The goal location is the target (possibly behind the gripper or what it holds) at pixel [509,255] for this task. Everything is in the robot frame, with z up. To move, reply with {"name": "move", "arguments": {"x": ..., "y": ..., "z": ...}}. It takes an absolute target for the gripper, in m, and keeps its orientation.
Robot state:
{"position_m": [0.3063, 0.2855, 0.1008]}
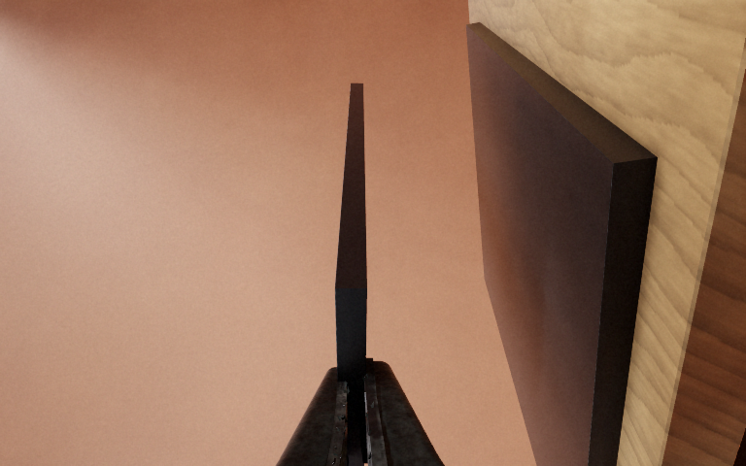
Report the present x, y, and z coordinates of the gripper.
[0.3063, 0.2855, 0.1008]
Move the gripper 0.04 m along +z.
{"name": "move", "arguments": {"x": 0.3063, "y": 0.2855, "z": 0.1408}}
